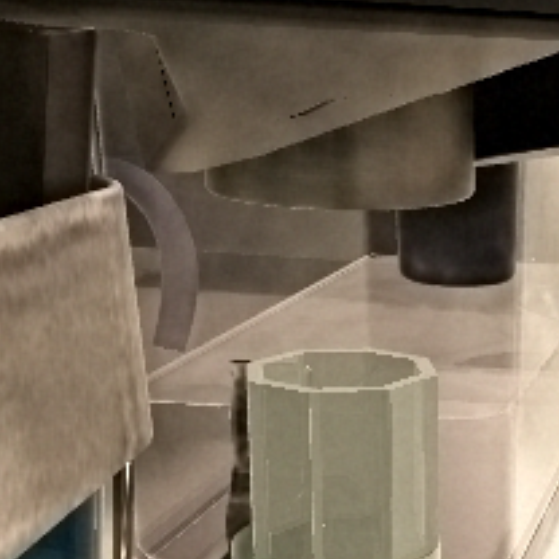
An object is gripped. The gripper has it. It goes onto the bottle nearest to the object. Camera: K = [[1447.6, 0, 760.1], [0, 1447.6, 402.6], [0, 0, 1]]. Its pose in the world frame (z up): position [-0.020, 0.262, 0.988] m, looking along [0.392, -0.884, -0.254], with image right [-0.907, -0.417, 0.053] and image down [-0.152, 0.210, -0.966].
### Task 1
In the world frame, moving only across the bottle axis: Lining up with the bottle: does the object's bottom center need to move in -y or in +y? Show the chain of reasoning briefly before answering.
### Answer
Move right ≈ -0.4 mm, along [-0.76, -0.65, 0.00]
Move away from the camera ≈ 3.0 mm, along [0.65, -0.76, 0.00]
y: -0.4 × -0.65 + 3.0 × -0.76 = -2.0 mm
So: -y

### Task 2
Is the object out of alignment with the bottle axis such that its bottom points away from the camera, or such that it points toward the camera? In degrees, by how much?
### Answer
Away, 1°

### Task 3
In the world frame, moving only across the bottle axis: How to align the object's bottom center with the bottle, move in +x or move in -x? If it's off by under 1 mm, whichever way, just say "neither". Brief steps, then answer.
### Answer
Move right ≈ -0.4 mm, along [-0.76, -0.65, 0.00]
Move away from the camera ≈ 3.0 mm, along [0.65, -0.76, 0.00]
x: -0.4 × -0.76 + 3.0 × 0.65 = 2.3 mm
So: +x

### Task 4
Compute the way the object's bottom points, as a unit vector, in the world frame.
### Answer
[0.02, -0.02, -1.00]

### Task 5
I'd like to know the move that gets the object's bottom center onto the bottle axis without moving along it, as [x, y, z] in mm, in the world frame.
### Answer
[2.3, -2.1, 0.0]

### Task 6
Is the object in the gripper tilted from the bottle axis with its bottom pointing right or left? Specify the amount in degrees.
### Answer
0°

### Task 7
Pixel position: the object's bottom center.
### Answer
(342, 190)

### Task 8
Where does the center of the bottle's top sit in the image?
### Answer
(342, 368)

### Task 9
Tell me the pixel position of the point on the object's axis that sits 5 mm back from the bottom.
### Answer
(341, 133)

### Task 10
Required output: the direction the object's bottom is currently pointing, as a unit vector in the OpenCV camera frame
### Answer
[-0.06, 0.96, 0.28]

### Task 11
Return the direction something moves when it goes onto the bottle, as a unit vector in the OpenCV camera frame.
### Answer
[-0.05, 0.97, 0.25]

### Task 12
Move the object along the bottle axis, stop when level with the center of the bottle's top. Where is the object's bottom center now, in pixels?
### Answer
(346, 376)
